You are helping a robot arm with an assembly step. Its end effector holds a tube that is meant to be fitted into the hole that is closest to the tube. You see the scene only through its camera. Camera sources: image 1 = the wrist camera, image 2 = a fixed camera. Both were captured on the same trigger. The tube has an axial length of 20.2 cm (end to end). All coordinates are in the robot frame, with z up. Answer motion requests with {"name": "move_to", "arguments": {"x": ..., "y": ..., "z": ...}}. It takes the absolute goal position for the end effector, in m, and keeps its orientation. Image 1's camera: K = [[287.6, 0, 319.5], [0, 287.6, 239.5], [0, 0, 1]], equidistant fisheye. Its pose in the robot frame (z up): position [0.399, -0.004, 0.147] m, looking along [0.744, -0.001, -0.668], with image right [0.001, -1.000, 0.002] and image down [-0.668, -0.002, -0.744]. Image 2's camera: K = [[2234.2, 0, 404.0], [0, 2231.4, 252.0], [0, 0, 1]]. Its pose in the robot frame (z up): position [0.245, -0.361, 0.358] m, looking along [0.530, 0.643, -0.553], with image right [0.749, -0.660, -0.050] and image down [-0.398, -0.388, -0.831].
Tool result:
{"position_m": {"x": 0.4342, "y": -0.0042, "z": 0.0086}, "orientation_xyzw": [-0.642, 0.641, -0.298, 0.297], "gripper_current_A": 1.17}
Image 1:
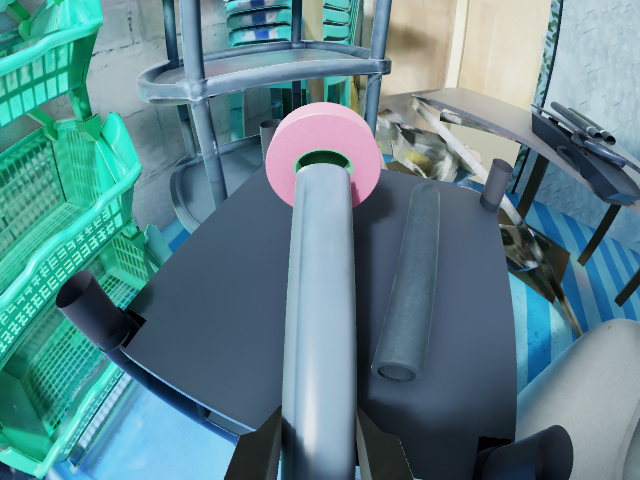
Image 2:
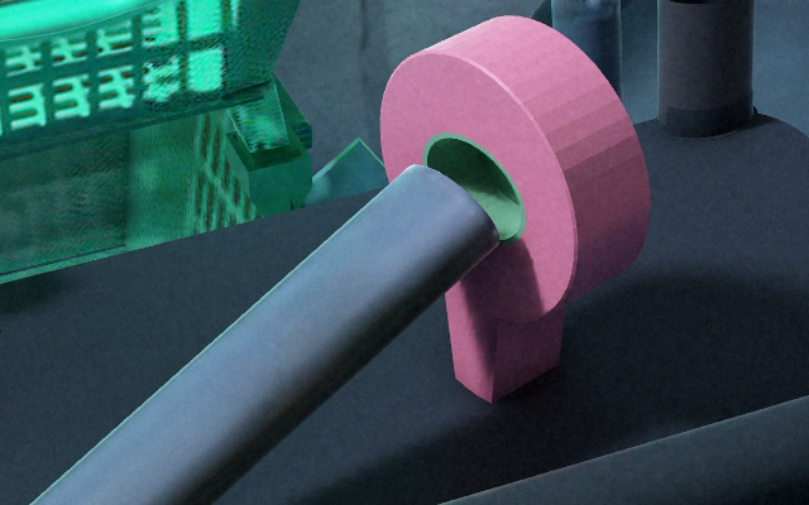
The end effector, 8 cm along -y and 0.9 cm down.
{"name": "move_to", "arguments": {"x": 0.4342, "y": -0.0842, "z": -0.0004}}
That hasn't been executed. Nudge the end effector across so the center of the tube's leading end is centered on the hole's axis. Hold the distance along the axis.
{"name": "move_to", "arguments": {"x": 0.4342, "y": -0.0043, "z": 0.0105}}
